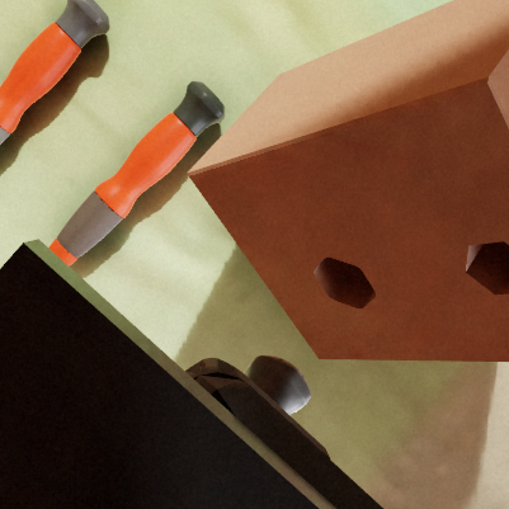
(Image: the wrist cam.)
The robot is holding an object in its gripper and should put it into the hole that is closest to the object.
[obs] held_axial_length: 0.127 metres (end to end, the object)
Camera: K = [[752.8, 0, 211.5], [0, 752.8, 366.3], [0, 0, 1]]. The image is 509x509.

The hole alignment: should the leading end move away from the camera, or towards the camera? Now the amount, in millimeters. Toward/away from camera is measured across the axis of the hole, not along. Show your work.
Leading end at x=285, y=372, hole at x=344, y=283
Gap along the axis ≈ 39.4 mm
Pushed straight in, it lands at x=363, y=263
Its miss has a component of 27.9 px towards the camera
Scale that way ≈ 2.27 px/mm
Offset = 27.9 / 2.27 = 12.3 mm
=> 12.3 mm away

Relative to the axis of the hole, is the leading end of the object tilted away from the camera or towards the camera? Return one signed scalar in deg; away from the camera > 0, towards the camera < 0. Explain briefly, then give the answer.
If it were straight, the object would be seen about 63° from end-on
It's seen about 62° from end-on
Its back end leans 63 - 62 = 1° towards the camera, so its leading end points away from the camera
=> 1
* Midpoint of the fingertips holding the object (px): x=203, y=481
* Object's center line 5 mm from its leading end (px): x=274, y=388
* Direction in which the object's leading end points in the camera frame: [0.55, -0.72, 0.42]
